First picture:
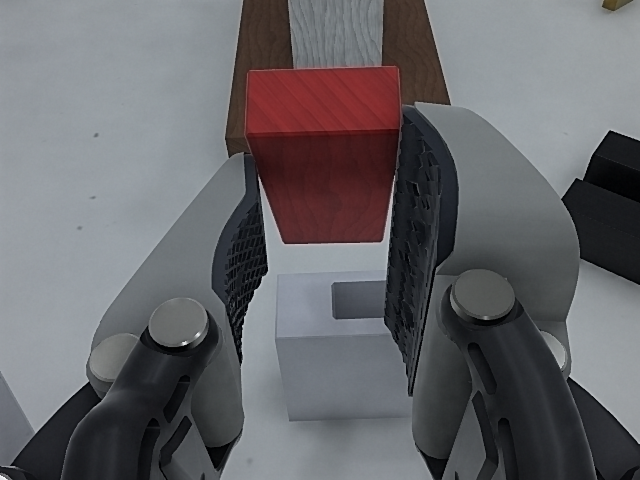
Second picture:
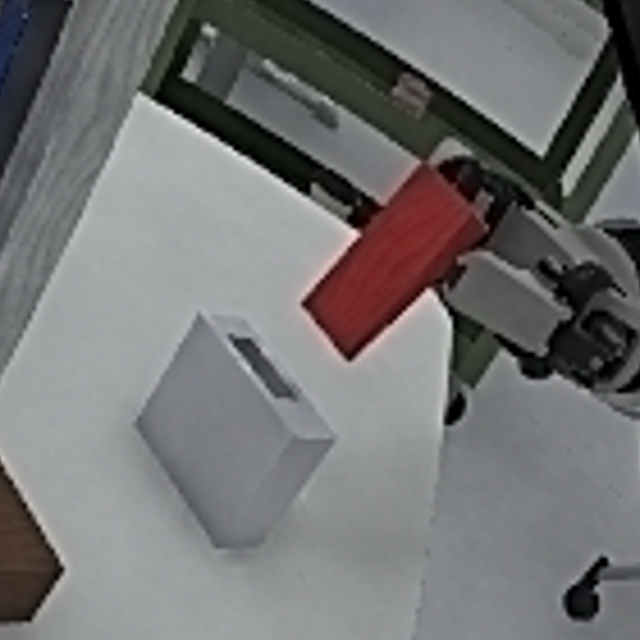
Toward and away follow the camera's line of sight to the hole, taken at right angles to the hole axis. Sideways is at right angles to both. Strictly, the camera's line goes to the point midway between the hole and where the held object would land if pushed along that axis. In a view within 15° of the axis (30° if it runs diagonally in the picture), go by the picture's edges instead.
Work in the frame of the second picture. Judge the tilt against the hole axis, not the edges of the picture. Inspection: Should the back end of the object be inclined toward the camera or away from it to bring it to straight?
The back end should be inclined 17.4° toward the camera.
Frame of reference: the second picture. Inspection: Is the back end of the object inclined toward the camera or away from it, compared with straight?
The back end is inclined 17.4° away from the camera.
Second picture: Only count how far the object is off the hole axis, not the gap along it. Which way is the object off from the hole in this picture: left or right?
right
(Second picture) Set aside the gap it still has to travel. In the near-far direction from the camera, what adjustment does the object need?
Move it farther from the camera.
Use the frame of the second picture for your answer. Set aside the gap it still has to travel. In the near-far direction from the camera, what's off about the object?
It's too near the camera.
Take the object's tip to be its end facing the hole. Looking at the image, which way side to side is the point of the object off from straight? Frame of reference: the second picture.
Left
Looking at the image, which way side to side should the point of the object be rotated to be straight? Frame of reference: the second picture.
Right
